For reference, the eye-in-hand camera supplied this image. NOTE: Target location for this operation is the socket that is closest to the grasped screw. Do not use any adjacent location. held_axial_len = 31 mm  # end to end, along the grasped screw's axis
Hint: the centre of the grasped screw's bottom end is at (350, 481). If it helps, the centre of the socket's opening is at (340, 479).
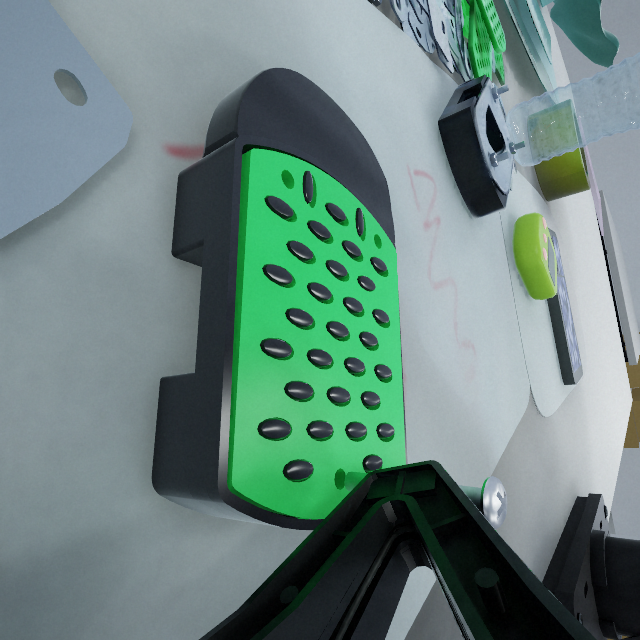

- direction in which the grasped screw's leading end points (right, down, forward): [-0.73, 0.13, 0.67]
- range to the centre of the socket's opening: 10.0 cm
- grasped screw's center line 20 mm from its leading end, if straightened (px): (443, 487)
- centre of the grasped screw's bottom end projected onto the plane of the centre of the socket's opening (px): (334, 480)
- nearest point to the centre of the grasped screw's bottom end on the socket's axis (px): (356, 480)

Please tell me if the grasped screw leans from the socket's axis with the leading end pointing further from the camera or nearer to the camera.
further

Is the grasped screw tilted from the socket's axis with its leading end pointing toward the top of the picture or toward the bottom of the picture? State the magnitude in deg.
3.3° up

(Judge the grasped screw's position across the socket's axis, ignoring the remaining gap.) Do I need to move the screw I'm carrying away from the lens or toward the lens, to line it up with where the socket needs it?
I need to move it away from the lens.

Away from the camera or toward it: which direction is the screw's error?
Toward the camera.
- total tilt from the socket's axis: 5.8°
